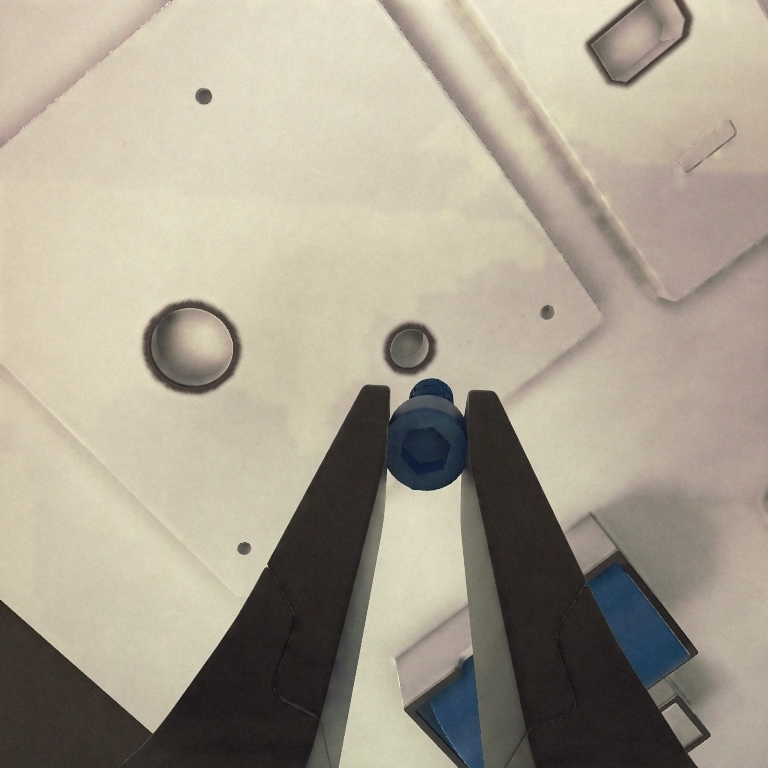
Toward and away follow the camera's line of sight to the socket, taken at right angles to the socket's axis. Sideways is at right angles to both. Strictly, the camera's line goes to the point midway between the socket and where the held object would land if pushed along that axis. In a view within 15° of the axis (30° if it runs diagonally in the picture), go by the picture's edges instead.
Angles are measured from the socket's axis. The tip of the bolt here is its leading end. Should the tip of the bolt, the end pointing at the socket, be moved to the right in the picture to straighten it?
No
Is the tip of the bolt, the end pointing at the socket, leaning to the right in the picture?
Yes
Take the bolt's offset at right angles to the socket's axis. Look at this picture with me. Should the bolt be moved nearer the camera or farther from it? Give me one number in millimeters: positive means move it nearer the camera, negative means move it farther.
-2.6 mm
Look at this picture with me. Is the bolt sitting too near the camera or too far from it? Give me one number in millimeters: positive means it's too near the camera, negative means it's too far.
+2.6 mm
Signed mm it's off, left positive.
1.1 mm
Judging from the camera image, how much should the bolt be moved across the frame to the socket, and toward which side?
1.1 mm toward the right
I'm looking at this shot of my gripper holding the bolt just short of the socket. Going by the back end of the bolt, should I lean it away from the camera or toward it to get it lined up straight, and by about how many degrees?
Away from the camera, 7°
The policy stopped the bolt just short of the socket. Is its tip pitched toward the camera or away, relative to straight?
Its tip is pitched away from the camera.
